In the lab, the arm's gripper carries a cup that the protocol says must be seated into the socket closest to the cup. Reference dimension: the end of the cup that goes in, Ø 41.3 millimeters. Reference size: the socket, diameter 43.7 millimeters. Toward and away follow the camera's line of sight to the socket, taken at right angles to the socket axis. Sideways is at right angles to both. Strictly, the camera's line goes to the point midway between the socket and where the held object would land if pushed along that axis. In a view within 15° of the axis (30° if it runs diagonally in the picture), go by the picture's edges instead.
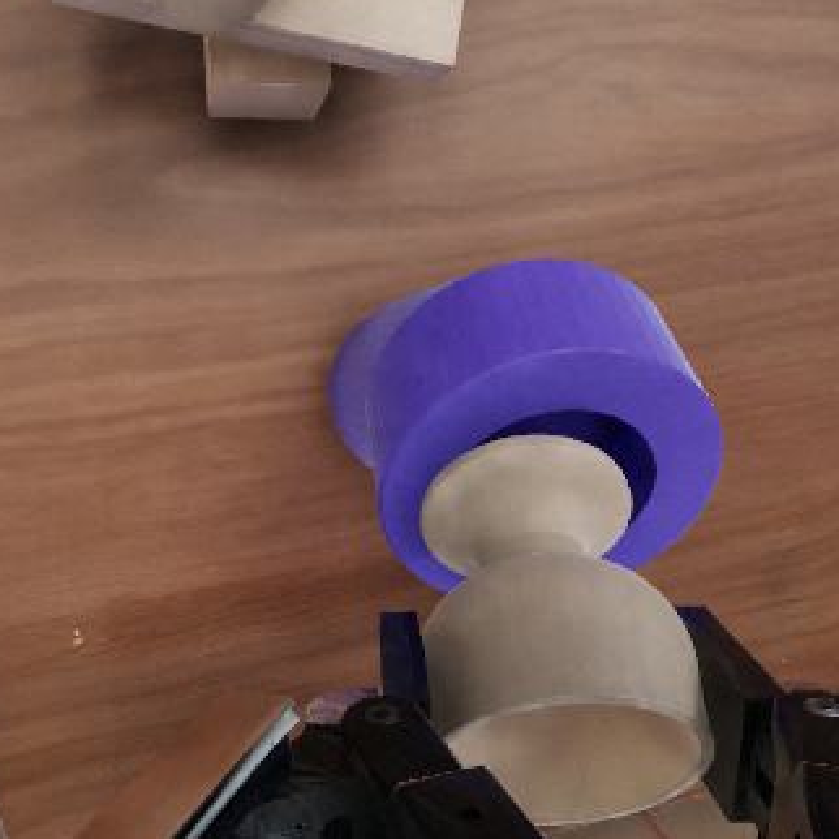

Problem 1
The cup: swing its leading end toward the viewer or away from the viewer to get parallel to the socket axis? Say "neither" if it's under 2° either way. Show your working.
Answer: If it were straight, the cup would be seen about 46° from end-on
It's seen about 49° from end-on
Its tail end leans 49 - 46 = 3° away from the viewer, so its leading end points toward the viewer
So: away

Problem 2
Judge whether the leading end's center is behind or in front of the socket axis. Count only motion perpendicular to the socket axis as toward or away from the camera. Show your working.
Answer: Leading end at [522, 505], socket at [549, 494]
Gap along the axis ≈ 4.3 mm
Pushed straight in, it lands at [518, 491]
Its miss has a component of 12.5 px toward the viewer
Scale that way ≈ 3.42 px/mm
Offset = 12.5 / 3.42 = 3.7 mm
So: in front

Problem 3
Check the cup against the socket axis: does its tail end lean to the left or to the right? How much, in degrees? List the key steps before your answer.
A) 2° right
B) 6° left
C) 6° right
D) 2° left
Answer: Leading end at [522, 505]
50 mm back along its center line: [558, 728]
If it were straight, that would be at [585, 715]
The difference has a component of 30.6 px to the left
At about 6.16 px/mm, that's 30.6 / 6.16 = 5.0 mm
Its tail end leans asin(5.0 / 50) = 6° that way, so its leading end points to the right
So: B

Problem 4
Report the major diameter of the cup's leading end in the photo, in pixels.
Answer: 207 px

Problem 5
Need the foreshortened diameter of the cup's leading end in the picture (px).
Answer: 135 px

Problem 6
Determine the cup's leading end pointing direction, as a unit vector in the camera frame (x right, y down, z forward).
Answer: [0.01, -0.77, 0.63]
